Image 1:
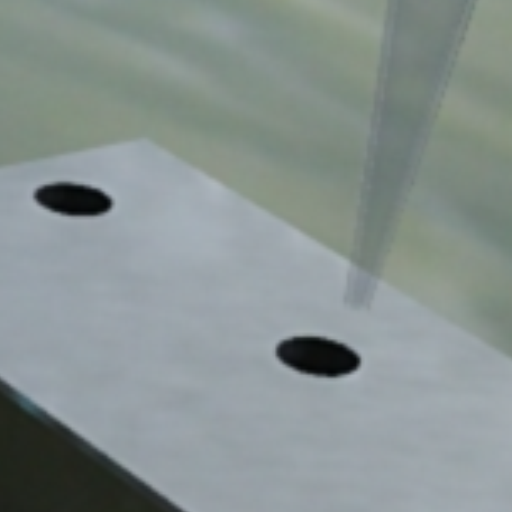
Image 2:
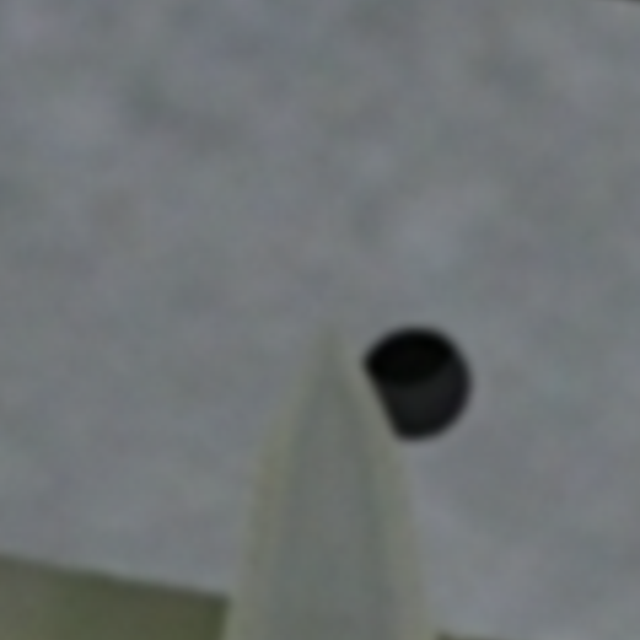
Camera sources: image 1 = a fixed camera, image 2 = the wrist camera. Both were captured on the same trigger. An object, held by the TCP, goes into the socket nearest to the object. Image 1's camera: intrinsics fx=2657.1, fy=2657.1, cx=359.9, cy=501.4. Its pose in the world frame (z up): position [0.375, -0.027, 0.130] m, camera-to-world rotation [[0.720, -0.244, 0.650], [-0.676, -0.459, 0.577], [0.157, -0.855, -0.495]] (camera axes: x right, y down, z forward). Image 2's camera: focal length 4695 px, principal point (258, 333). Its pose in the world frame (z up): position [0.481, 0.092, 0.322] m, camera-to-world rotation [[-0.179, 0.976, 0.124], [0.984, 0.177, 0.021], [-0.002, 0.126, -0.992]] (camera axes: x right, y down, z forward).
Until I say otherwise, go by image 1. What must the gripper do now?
Swing the object's rear end 3.5° left and 3.8° towards the camera, pivoting on its leading end. Move the object 2.4 mm left and 6.2 mm away from the camera. Then push it straight in.

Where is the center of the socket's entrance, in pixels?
(318, 356)

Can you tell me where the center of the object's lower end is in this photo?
(355, 308)

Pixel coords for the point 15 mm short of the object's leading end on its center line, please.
(398, 131)

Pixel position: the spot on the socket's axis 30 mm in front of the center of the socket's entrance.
(376, 14)

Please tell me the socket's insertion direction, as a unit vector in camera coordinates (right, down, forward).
[-0.16, 0.85, 0.49]

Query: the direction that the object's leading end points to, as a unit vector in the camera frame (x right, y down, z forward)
[-0.22, 0.87, 0.43]

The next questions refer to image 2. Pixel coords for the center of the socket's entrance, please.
(414, 384)

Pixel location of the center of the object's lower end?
(331, 338)

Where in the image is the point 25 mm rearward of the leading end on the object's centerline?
(330, 434)

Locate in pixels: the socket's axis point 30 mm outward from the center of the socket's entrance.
(431, 457)

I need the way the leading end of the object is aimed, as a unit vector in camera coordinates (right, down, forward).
[0.02, -0.21, 0.98]

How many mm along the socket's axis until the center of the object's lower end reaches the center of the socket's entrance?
7.9 mm

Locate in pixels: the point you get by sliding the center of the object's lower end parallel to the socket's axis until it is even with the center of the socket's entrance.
(329, 322)

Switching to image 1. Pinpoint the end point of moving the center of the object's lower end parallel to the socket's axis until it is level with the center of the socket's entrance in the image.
(340, 395)
